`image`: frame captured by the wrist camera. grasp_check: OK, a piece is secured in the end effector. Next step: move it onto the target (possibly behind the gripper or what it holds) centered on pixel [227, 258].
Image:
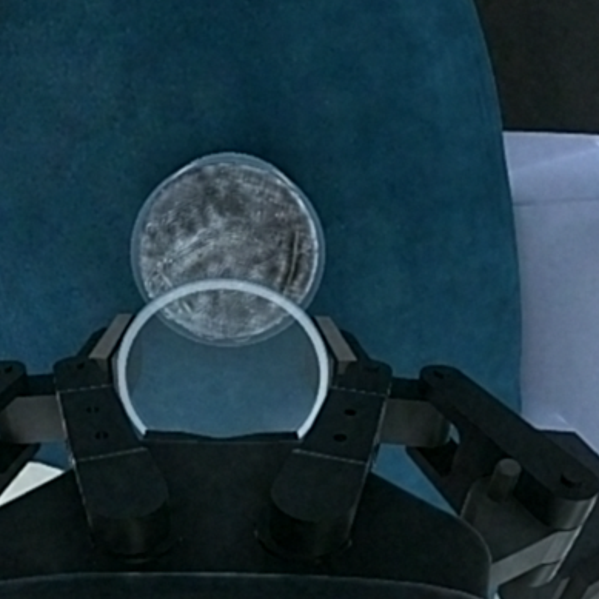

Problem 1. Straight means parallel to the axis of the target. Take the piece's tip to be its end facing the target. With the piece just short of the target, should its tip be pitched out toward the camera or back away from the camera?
Out toward the camera
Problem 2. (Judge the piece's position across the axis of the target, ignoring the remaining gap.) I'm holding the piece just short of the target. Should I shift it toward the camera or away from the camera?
I should shift it toward the camera.
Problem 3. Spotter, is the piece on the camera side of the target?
No
